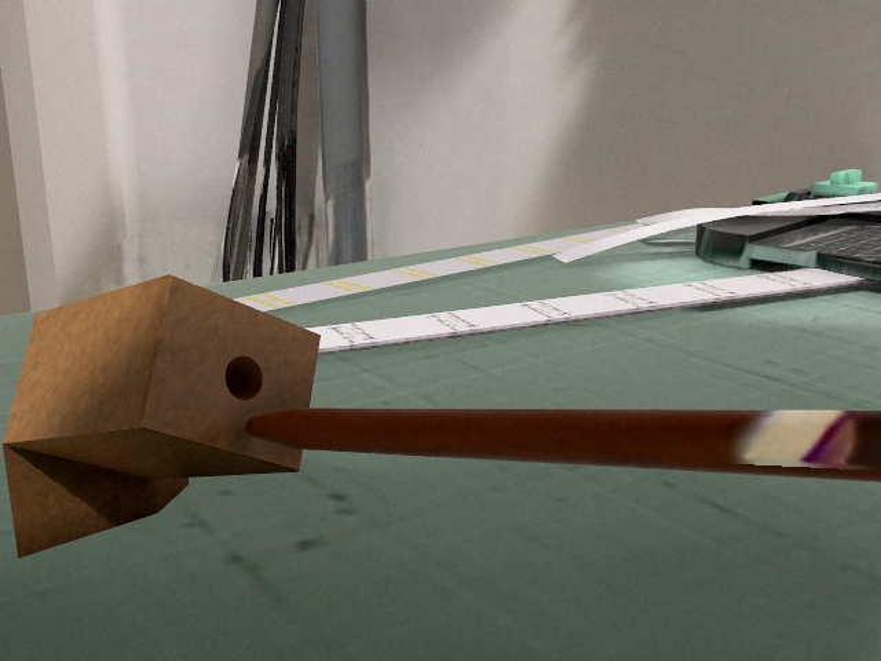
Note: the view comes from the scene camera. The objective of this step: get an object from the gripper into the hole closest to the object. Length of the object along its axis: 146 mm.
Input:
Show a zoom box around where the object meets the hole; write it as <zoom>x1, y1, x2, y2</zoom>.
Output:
<zoom>150, 270, 410, 530</zoom>
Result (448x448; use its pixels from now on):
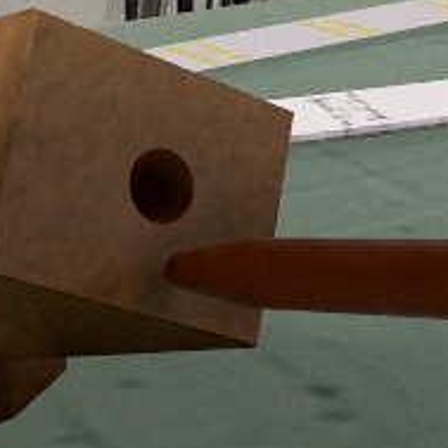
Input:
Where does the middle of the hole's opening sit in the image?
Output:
x=161, y=185
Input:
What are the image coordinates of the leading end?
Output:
x=179, y=270
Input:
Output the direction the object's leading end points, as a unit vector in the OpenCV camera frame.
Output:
[-0.72, 0.05, 0.69]
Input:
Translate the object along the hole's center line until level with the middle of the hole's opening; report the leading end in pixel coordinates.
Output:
x=165, y=271
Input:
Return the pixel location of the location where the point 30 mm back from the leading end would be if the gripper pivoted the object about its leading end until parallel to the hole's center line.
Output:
x=393, y=248
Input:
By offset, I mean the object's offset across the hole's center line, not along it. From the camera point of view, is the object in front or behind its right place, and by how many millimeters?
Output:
In front, 0.8 mm
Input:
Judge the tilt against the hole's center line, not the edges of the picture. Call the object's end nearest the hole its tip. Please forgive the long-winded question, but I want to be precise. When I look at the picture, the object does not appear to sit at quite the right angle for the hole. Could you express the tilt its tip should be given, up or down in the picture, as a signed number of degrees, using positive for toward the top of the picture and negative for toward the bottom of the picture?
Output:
-4°
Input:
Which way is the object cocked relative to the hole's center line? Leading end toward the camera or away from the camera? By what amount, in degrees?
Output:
Away, 2°
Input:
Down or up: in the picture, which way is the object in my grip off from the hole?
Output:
down
